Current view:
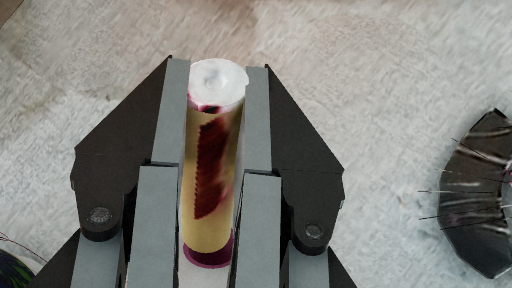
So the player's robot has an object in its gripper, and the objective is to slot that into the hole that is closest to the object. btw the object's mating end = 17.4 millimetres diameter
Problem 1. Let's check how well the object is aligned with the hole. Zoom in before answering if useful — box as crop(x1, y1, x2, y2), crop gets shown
crop(130, 28, 390, 288)
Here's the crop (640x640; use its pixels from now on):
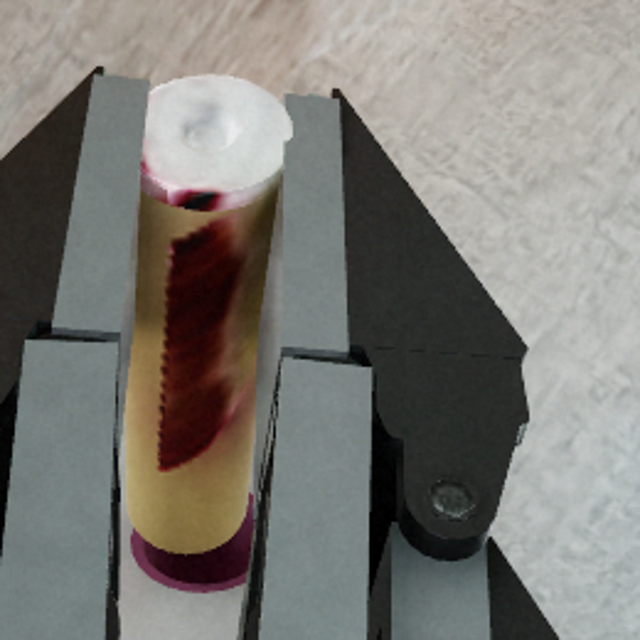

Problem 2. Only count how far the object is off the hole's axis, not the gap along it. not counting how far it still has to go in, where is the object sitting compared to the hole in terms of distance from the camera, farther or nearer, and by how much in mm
nearer, 1.5 mm

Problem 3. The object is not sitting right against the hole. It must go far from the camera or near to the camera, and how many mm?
Far from the camera, by 1.5 mm.

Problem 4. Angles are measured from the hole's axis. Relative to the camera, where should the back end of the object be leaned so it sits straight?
Away from the camera

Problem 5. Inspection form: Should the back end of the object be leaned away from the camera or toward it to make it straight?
The back end should be leaned 16° away from the camera.

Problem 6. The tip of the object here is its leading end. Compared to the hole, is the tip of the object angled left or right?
Left.

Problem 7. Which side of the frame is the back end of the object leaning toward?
Right
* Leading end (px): [187, 501]
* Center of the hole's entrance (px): [206, 536]
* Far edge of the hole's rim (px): [204, 492]
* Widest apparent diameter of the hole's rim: 131 px
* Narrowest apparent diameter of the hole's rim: 92 px
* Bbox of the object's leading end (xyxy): [125, 450, 247, 555]
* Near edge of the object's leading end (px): [188, 555]
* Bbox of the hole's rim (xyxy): [141, 492, 272, 584]
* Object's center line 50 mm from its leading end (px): [200, 265]
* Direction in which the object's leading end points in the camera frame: [-0.10, 0.66, 0.75]
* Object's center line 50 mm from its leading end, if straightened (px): [169, 192]
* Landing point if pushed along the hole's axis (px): [189, 544]
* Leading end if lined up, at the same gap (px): [204, 493]
